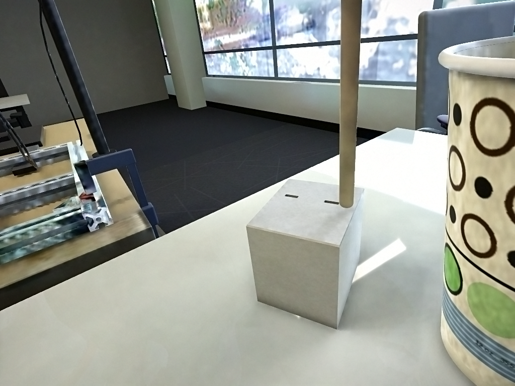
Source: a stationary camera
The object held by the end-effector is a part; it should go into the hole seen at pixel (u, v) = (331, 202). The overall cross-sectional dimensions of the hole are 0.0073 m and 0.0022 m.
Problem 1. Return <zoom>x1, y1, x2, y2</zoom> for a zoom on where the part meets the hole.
<zoom>280, 130, 380, 230</zoom>
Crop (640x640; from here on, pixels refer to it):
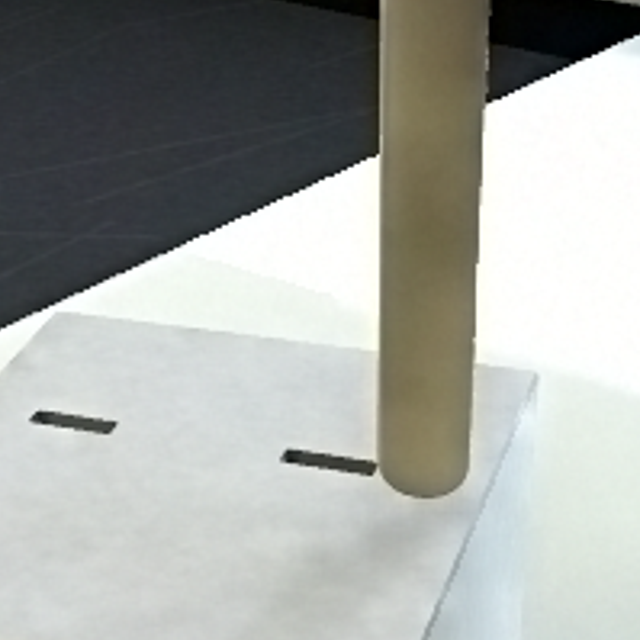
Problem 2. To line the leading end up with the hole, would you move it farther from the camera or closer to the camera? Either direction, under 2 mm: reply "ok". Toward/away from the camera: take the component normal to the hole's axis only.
farther
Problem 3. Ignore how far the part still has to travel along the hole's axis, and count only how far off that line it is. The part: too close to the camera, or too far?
Too close
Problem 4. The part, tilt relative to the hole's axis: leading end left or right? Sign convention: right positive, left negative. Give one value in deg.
1
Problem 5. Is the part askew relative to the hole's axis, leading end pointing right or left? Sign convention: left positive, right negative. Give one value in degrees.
-1
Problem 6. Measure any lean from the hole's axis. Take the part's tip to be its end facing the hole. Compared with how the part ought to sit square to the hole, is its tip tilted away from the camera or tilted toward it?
Away from the camera
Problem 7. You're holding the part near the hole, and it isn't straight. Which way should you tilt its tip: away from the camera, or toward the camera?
toward
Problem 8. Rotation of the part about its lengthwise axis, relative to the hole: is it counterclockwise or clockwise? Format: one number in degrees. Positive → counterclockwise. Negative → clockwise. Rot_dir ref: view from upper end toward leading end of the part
10
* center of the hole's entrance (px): (329, 462)
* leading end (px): (422, 494)
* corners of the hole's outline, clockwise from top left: (286, 448), (380, 462), (372, 476), (278, 461)
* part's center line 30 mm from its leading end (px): (432, 118)
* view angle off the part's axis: 54°
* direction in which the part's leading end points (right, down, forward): [0.14, 0.83, 0.54]
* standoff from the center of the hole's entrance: 1 mm
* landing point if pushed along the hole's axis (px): (421, 508)
